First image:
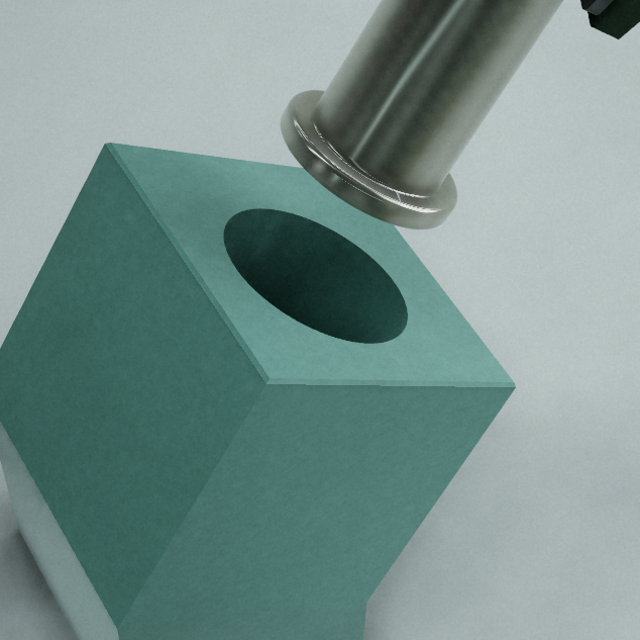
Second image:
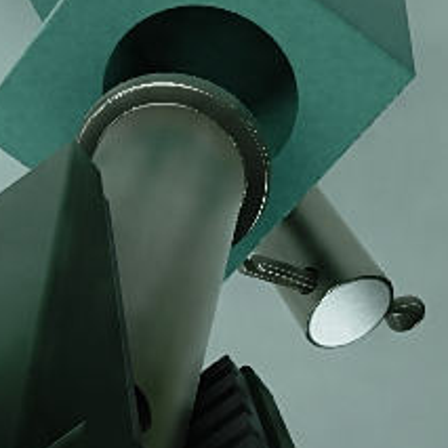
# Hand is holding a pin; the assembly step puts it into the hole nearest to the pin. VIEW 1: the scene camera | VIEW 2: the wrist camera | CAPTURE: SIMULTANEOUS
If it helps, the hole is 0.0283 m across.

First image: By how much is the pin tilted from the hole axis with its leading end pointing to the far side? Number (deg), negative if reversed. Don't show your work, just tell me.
-1

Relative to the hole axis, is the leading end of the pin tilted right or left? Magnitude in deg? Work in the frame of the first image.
Left, 2 deg

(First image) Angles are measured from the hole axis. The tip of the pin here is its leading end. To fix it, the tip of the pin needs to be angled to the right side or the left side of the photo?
It needs to be angled to the right side.

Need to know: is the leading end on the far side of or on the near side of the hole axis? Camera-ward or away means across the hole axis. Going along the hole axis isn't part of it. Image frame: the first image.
Far side

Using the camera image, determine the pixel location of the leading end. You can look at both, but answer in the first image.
(364, 169)

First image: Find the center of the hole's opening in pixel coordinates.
(317, 274)

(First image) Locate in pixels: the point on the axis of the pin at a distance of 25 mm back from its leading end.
(459, 18)

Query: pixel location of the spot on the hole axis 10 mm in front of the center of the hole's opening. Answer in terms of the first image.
(351, 218)

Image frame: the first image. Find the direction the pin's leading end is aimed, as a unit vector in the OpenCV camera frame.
[-0.55, 0.72, 0.43]

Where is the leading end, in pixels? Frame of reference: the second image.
(173, 163)

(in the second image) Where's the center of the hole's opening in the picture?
(199, 98)

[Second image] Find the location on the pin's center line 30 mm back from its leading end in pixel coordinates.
(128, 283)

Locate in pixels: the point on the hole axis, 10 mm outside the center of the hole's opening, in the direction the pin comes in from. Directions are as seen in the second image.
(190, 128)

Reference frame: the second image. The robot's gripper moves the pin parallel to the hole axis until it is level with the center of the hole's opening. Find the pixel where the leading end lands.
(189, 111)

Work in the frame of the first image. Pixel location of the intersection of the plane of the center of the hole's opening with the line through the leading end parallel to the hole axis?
(308, 262)

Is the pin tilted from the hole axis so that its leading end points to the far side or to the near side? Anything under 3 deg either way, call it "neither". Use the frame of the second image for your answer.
neither

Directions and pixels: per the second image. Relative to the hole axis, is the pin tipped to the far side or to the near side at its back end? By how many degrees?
Near side, 1 deg
